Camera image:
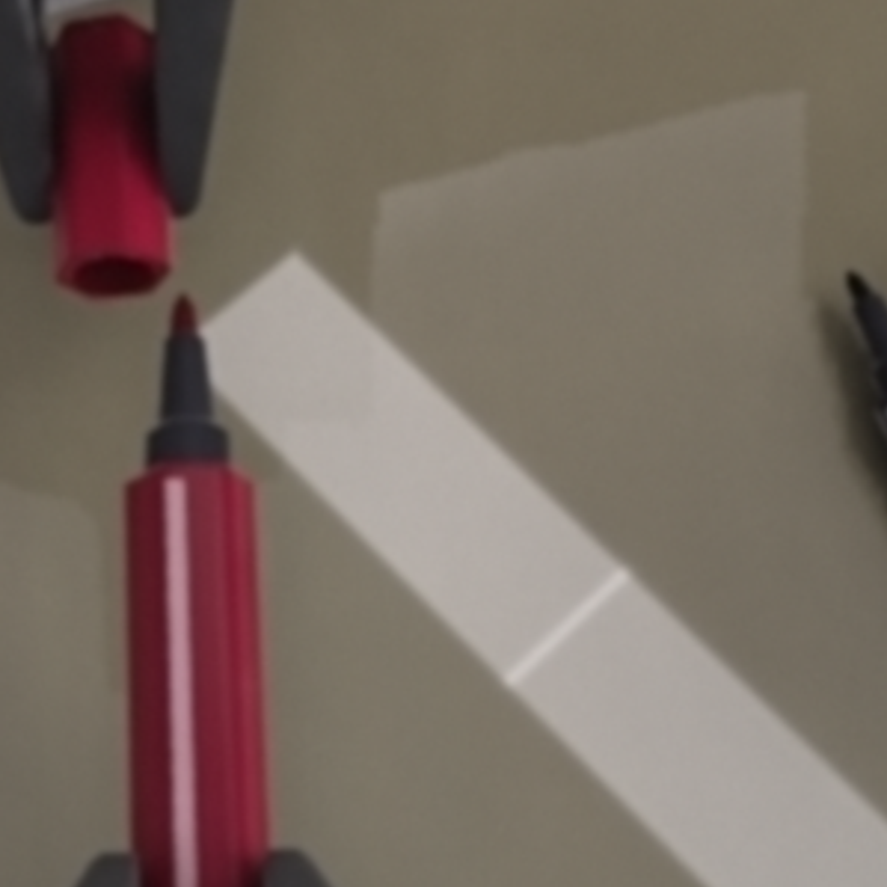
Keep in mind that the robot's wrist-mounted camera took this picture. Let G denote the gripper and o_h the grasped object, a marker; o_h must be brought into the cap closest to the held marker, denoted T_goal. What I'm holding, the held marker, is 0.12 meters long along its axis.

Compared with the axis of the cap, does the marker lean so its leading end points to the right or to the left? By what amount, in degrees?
right, 1°

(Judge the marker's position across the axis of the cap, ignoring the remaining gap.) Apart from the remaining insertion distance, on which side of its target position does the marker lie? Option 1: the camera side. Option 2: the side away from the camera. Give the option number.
1

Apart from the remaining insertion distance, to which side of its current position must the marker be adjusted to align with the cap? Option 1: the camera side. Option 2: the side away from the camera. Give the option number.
2

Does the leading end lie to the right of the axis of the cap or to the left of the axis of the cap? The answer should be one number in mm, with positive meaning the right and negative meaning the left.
+6.3

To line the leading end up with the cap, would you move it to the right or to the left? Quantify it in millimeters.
left, 6.3 mm

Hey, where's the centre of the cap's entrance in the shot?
(113, 276)

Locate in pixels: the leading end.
(183, 292)

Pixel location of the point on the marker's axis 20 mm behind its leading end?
(189, 510)

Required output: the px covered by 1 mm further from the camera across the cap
4.9

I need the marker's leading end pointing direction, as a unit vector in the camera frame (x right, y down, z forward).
[-0.03, -0.96, 0.27]

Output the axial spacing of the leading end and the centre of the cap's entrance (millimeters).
7.6 mm

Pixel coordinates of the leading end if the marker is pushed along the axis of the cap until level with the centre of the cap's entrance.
(178, 214)

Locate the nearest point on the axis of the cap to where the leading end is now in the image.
(116, 348)
